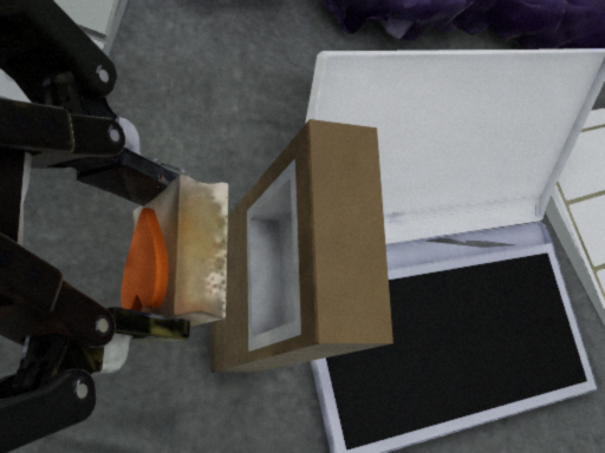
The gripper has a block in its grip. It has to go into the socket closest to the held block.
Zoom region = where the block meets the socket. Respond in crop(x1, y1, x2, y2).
crop(40, 120, 370, 450)
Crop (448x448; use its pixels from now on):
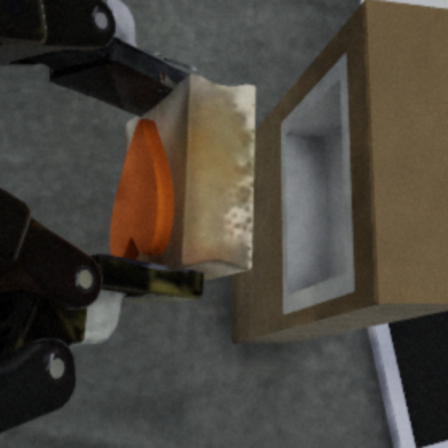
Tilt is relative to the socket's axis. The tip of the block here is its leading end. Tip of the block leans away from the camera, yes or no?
Yes
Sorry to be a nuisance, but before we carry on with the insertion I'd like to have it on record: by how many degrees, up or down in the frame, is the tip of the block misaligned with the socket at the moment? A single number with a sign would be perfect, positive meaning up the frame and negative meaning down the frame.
-4°
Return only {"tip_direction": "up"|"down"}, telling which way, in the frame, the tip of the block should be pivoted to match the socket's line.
{"tip_direction": "up"}
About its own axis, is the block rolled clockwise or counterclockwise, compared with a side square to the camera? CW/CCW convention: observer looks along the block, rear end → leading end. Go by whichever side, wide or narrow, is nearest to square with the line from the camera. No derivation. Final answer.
counterclockwise
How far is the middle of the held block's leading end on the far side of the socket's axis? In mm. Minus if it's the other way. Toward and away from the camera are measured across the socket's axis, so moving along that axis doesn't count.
-1
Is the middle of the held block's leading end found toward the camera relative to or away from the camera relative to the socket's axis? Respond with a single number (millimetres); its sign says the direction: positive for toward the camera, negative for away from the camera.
1
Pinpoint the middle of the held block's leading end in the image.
[214, 192]
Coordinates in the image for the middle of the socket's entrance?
[312, 194]
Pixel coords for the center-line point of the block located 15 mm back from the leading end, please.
[162, 186]
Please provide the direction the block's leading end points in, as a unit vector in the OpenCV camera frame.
[0.84, 0.14, 0.53]
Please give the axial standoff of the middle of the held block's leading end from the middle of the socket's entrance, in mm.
28
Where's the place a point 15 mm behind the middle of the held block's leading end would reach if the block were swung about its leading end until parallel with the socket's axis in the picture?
[159, 190]
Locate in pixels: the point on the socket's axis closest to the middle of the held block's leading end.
[214, 190]
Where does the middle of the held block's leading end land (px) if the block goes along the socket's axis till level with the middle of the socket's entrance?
[313, 197]
